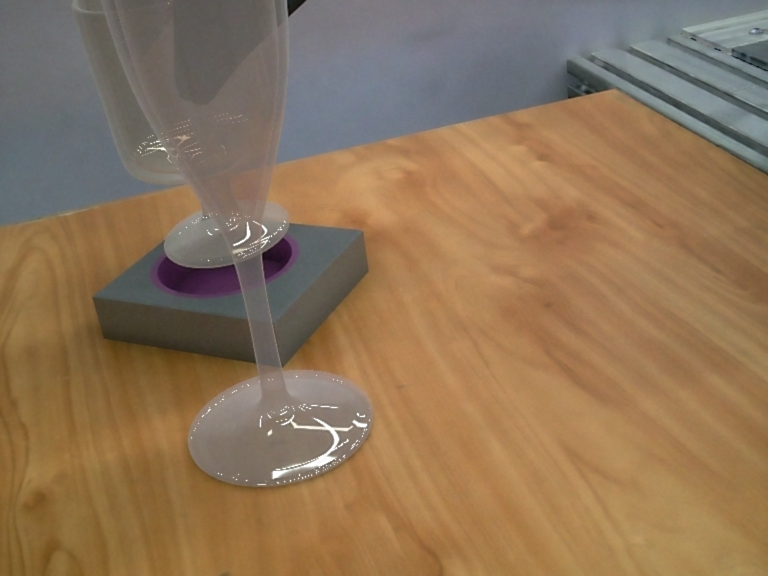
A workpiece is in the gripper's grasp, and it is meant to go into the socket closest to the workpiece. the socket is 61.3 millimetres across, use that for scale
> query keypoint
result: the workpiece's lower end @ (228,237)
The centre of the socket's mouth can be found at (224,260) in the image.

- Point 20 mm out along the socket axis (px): (216,220)
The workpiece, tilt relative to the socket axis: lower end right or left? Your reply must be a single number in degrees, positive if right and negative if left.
4
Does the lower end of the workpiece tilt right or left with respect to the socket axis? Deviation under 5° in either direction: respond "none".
none
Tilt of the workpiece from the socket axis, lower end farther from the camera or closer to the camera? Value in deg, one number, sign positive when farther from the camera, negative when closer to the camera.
1
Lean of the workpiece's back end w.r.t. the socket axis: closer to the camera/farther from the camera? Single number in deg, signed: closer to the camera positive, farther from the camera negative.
1
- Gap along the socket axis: 12 mm
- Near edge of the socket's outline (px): (231,291)
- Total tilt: 4°
